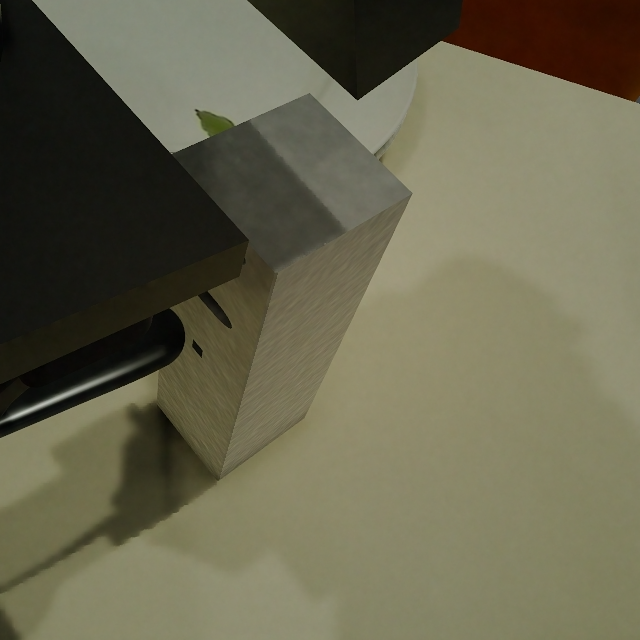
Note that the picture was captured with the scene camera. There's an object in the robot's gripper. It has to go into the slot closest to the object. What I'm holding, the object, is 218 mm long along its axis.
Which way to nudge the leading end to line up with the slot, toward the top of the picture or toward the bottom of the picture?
up

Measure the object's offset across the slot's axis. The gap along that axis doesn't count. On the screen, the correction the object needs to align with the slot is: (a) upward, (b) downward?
(a) upward

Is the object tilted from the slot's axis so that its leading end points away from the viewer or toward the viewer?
away

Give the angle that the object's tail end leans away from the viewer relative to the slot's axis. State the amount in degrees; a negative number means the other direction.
-4

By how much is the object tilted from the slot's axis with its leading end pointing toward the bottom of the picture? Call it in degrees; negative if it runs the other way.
+3

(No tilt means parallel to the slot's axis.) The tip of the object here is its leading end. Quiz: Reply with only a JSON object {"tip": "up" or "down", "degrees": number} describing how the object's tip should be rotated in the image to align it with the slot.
{"tip": "up", "degrees": 3}

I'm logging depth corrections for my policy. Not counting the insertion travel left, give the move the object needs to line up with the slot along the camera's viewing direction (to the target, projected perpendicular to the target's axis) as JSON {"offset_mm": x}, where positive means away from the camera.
{"offset_mm": 1.6}

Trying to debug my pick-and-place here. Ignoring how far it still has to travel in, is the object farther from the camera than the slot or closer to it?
Closer
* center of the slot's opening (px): (204, 296)
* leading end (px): (178, 316)
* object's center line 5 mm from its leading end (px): (161, 324)
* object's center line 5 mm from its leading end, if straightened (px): (161, 326)
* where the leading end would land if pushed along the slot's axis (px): (209, 298)
